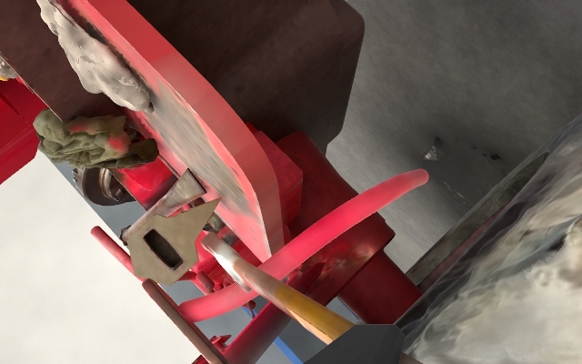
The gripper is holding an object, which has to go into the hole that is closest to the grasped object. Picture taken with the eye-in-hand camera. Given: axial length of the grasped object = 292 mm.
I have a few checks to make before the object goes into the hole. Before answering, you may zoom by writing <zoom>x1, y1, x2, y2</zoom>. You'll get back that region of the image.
<zoom>80, 124, 320, 364</zoom>
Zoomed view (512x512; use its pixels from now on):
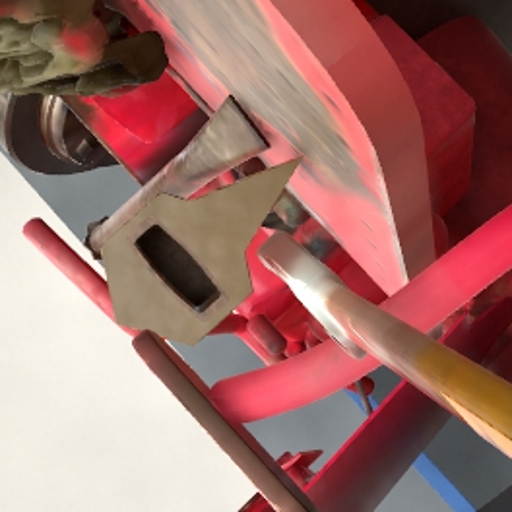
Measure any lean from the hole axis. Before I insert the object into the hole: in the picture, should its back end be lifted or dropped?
Lifted
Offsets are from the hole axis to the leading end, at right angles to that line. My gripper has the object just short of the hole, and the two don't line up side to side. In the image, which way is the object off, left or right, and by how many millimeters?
Right, 28 mm
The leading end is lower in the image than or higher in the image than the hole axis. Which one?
higher
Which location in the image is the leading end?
(306, 287)
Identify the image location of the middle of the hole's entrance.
(177, 269)
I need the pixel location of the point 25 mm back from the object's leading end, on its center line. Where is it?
(329, 302)
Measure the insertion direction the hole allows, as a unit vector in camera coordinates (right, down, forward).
[-0.23, 0.06, 0.97]
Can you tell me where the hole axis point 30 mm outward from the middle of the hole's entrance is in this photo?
(178, 273)
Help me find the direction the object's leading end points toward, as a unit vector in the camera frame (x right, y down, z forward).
[-0.32, 0.00, 0.95]
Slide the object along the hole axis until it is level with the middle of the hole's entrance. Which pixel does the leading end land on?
(246, 248)
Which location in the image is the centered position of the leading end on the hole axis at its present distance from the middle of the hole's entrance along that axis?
(189, 324)
